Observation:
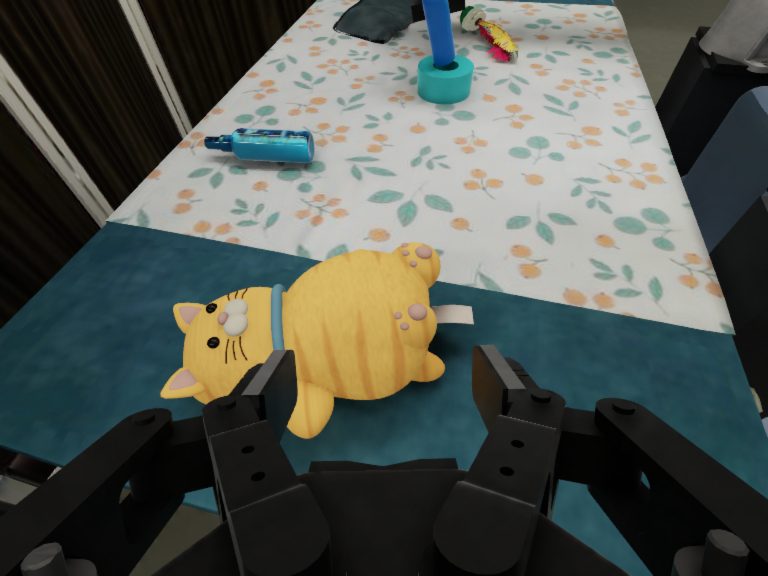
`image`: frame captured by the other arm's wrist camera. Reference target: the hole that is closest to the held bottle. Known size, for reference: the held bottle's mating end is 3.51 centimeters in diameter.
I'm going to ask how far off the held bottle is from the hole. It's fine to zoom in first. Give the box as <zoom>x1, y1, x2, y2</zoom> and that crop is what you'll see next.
<zoom>400, 0, 500, 100</zoom>
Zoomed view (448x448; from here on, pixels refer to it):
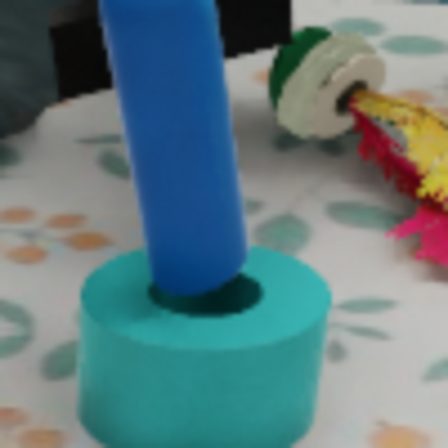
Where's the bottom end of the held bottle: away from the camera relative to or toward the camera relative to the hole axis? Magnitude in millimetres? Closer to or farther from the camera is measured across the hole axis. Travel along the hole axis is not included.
Hard to tell from this view: probably between 6.0 mm toward and 9.0 mm away. I'd look again from closer, or from another side.
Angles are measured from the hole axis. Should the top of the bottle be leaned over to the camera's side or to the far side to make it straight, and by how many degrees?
To the far side, 9.6 degrees.
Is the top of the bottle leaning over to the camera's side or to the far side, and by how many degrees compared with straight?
To the camera's side, 9.6 degrees.
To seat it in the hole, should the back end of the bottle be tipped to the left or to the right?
right
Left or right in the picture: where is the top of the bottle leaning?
Left
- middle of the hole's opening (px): x=205, y=291
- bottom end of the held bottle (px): x=200, y=267
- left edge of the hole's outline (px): x=147, y=290
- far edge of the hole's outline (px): x=207, y=267
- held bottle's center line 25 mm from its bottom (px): x=189, y=197
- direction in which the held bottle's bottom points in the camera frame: [0.28, 0.49, 0.82]
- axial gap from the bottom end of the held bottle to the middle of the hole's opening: 7.1 mm
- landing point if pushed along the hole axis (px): x=198, y=288
